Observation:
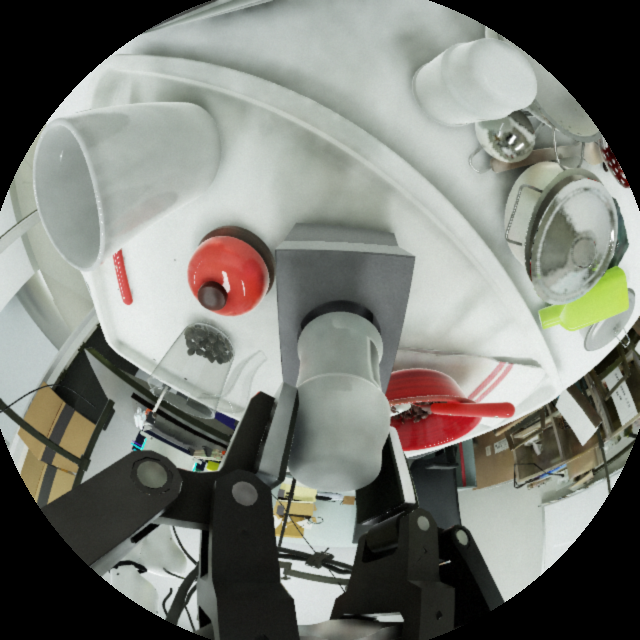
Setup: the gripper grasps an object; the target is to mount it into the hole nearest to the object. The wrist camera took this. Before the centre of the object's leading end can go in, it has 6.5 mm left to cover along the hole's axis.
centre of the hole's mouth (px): [339, 339]
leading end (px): [340, 349]
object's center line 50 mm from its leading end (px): [336, 426]
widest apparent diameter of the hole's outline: 84 px
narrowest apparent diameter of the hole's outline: 71 px
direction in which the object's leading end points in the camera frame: [0.09, -0.44, 0.89]
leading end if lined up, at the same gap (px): [340, 346]
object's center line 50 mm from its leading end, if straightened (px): [350, 428]
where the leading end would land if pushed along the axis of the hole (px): [339, 342]
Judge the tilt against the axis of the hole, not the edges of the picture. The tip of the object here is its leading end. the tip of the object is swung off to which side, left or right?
right
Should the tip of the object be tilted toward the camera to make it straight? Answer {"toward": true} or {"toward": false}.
{"toward": true}
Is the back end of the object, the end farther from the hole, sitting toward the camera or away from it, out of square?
Toward the camera
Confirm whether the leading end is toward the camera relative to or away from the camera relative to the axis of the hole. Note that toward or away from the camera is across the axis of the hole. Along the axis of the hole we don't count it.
away
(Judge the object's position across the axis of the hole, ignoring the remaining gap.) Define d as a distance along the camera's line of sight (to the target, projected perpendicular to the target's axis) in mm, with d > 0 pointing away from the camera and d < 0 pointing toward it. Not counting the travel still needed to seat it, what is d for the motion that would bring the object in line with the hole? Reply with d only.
-2.2
